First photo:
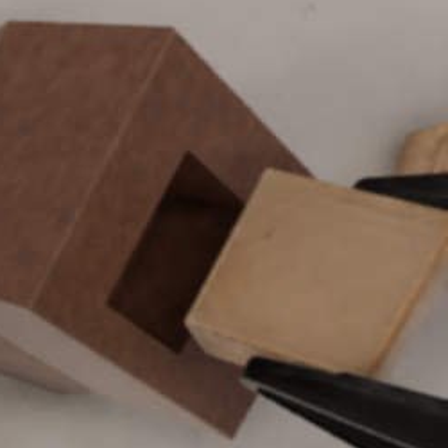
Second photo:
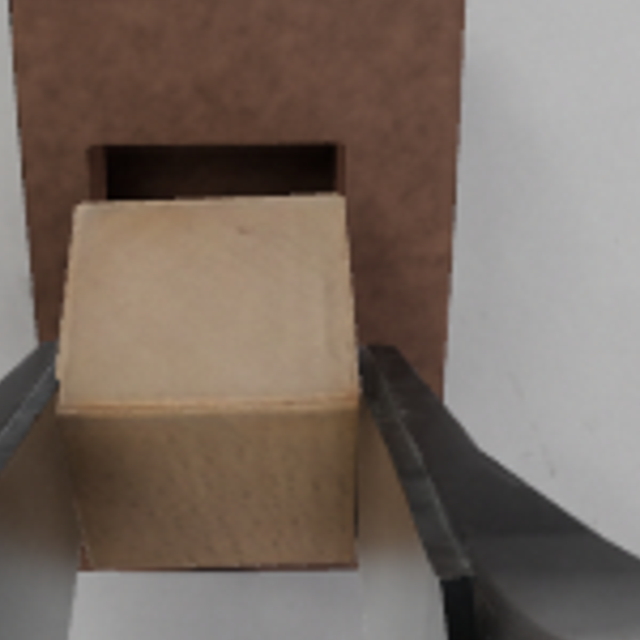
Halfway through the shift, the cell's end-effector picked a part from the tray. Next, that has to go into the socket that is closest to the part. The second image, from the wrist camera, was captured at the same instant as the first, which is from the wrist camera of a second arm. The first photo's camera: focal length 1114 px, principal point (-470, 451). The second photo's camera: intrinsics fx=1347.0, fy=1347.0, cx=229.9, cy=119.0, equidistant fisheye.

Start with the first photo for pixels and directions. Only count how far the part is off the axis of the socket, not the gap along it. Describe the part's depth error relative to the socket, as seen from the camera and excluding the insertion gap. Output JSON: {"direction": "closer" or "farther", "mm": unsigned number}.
{"direction": "closer", "mm": 1.9}

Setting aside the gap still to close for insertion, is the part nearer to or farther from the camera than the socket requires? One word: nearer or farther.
nearer

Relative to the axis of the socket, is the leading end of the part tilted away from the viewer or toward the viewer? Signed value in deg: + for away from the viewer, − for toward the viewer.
-18

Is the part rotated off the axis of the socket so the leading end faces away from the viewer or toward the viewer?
Toward

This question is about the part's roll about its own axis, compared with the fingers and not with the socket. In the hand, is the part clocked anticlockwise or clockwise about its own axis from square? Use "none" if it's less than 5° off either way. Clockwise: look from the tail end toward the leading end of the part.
none

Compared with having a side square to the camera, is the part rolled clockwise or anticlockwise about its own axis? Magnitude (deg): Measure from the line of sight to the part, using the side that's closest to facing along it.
11° clockwise

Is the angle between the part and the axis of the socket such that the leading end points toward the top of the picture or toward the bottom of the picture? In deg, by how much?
4° up

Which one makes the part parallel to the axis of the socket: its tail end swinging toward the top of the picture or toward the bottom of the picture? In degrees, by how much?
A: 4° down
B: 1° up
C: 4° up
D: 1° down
C
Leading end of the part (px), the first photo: (232, 265)
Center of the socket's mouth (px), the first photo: (182, 257)
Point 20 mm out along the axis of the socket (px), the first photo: (284, 279)
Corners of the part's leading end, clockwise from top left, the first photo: (265, 165), (278, 213), (203, 353), (181, 322)
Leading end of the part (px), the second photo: (216, 286)
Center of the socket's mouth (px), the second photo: (218, 258)
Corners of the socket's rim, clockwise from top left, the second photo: (86, 145), (346, 142), (341, 362), (101, 364)
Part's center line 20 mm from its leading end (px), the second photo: (214, 419)
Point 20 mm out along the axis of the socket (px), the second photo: (215, 339)
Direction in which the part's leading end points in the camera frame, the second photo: [0.00, -0.65, 0.76]
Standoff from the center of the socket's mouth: 11.0 mm
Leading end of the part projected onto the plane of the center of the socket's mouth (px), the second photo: (218, 244)
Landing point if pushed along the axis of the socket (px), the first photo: (178, 254)

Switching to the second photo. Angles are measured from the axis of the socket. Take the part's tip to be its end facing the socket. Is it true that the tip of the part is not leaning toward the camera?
No

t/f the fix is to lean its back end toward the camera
true
